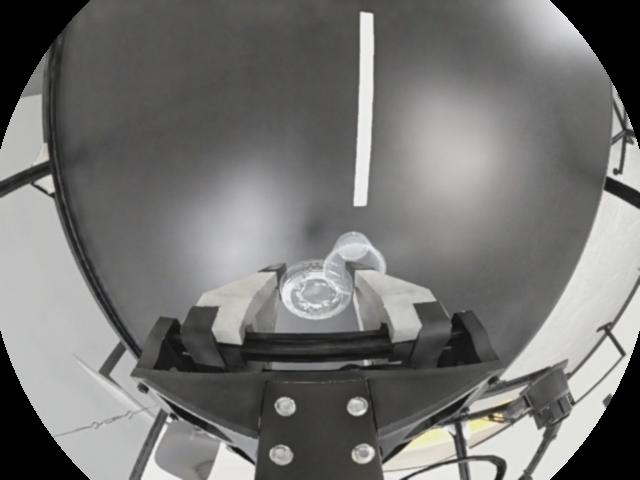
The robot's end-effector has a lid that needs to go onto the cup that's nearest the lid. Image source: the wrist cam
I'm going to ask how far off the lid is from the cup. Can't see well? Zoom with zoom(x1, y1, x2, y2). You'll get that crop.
zoom(210, 160, 440, 390)
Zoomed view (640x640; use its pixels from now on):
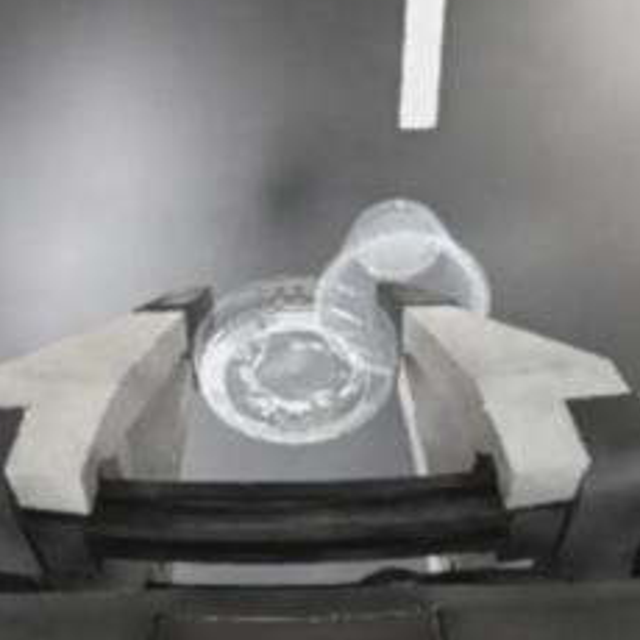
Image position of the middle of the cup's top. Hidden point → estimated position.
(402, 310)
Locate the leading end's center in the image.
(295, 359)
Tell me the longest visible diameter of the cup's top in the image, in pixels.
178
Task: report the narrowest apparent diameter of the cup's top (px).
145
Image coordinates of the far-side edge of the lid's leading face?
(296, 427)
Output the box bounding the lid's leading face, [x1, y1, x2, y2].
[193, 276, 397, 427]
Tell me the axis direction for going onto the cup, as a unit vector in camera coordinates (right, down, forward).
[0.09, -0.46, 0.88]
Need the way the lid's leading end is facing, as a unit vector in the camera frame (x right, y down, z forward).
[-0.02, -0.51, 0.86]
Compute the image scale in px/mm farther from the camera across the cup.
3.3
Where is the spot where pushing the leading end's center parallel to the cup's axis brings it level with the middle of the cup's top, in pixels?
(302, 320)
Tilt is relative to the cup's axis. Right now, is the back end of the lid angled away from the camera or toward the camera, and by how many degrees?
Away from the camera, 3 degrees
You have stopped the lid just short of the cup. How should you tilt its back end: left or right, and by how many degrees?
Left, 6°
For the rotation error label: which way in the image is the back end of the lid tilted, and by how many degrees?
Right, 6°
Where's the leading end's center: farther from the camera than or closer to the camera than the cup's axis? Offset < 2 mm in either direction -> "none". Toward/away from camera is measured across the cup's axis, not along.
Farther
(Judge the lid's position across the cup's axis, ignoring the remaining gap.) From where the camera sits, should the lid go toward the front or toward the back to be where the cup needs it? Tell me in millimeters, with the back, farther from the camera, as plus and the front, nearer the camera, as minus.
-4.3 mm
